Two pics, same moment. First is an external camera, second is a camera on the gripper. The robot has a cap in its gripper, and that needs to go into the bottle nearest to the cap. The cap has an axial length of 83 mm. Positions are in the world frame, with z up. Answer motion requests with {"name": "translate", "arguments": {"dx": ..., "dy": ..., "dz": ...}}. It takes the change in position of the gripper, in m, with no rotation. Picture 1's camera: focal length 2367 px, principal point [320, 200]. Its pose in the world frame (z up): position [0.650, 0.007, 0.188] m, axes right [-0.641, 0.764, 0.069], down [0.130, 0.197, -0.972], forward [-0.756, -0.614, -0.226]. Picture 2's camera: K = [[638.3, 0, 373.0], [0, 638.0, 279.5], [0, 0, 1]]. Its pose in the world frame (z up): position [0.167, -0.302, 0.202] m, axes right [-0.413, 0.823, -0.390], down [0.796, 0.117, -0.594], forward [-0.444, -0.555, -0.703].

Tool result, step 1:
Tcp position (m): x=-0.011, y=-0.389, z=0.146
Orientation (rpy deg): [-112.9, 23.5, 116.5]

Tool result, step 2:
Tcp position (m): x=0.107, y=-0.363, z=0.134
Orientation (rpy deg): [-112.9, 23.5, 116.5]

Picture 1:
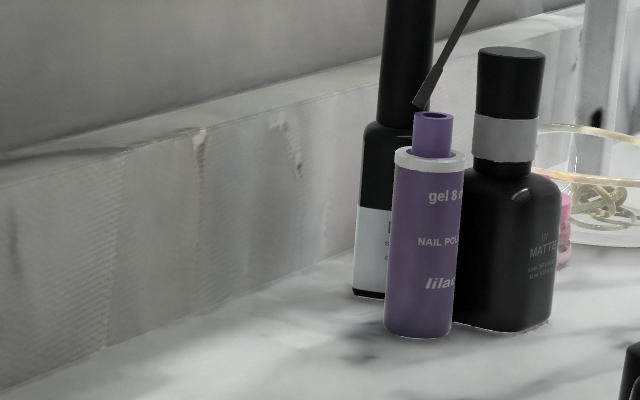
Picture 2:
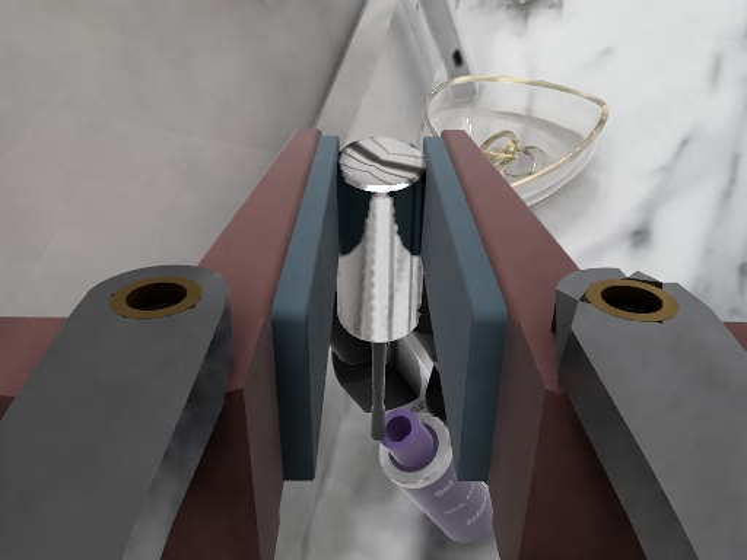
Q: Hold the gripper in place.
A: {"name": "translate", "arguments": {"dx": 0.000, "dy": 0.000, "dz": 0.000}}

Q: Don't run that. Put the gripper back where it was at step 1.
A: {"name": "translate", "arguments": {"dx": -0.118, "dy": -0.026, "dz": 0.012}}
